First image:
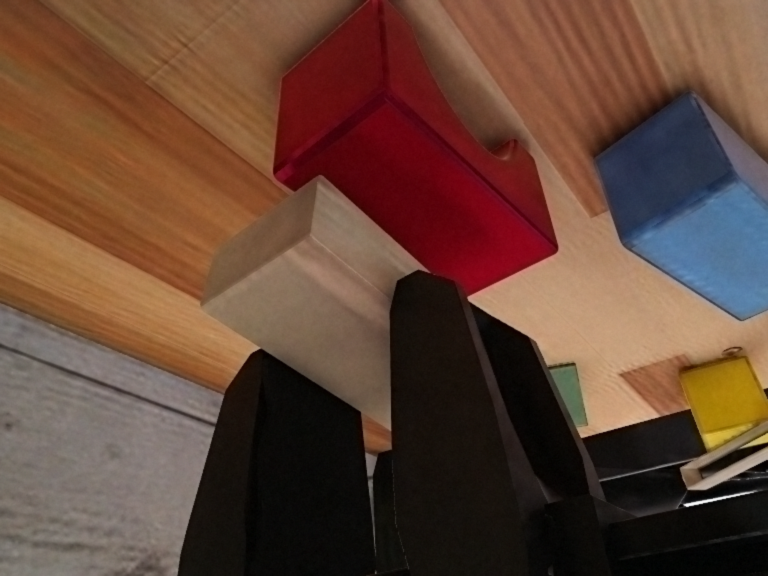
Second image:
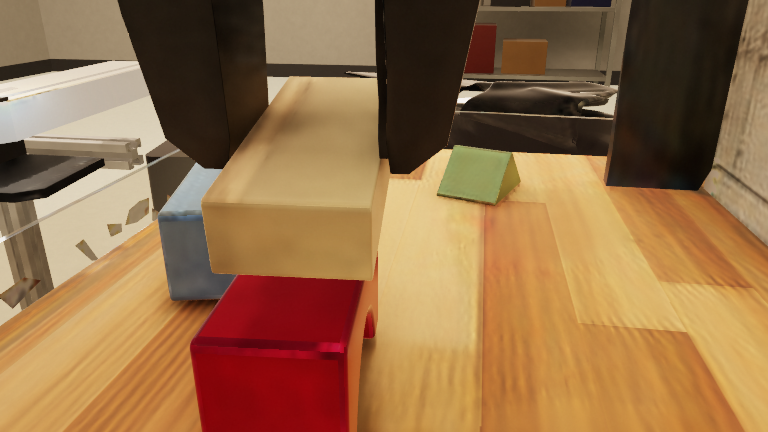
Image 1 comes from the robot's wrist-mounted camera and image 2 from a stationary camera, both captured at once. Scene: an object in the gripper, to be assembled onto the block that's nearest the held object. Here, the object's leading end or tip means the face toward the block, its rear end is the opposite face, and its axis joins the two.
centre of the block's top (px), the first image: (429, 220)
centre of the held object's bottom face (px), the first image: (387, 310)
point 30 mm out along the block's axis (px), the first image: (445, 348)
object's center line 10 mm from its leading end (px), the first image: (383, 354)
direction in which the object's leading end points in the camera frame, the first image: [0.07, -0.74, 0.67]
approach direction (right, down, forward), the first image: [-0.05, -0.82, 0.57]
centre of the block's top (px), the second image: (301, 269)
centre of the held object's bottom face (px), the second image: (324, 187)
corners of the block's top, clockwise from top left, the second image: (273, 217), (379, 220), (347, 350), (184, 342)
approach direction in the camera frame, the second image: [0.00, 0.93, 0.37]
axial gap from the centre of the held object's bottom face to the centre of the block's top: 21.7 mm
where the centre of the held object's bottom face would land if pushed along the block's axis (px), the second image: (328, 284)
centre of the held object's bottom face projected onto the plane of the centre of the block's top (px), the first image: (382, 221)
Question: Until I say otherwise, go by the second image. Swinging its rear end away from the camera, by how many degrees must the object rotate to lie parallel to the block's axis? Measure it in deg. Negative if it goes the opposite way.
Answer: 10
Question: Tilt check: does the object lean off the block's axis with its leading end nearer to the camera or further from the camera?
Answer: further
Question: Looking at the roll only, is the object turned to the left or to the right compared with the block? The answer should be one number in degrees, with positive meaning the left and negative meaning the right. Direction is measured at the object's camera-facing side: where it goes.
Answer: 0
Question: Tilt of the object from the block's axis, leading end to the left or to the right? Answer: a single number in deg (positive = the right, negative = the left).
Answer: 2
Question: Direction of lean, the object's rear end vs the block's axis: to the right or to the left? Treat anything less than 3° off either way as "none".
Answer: none
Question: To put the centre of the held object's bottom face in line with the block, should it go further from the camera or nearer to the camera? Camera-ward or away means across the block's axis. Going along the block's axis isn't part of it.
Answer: further
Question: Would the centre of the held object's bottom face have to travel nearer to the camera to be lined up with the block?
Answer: no
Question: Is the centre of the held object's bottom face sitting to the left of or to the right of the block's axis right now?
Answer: right
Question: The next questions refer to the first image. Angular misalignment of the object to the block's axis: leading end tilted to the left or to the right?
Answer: right
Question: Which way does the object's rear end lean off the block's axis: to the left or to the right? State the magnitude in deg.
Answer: 6° left
